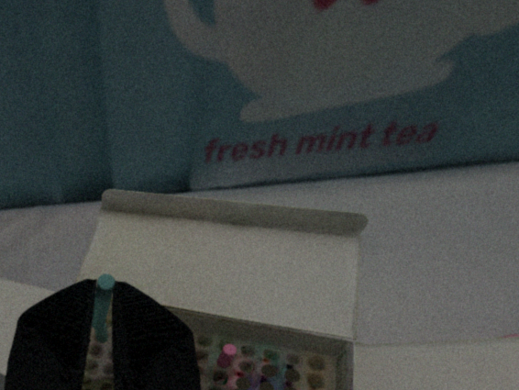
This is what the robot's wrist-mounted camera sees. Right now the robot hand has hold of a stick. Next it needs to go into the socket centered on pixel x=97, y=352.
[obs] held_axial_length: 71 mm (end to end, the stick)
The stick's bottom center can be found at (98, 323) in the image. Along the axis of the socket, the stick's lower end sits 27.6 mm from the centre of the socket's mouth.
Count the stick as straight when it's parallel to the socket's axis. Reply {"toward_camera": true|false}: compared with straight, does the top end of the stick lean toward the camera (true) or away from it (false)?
{"toward_camera": true}
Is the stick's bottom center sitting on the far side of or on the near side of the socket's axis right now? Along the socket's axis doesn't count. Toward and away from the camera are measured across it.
far side
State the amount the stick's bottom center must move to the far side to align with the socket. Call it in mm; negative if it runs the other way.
-7
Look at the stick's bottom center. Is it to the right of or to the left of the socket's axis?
right
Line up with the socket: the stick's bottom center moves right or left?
left
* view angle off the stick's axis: 15.7°
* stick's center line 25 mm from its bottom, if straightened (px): (94, 301)
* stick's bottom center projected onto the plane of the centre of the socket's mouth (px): (101, 343)
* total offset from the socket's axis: 8 mm
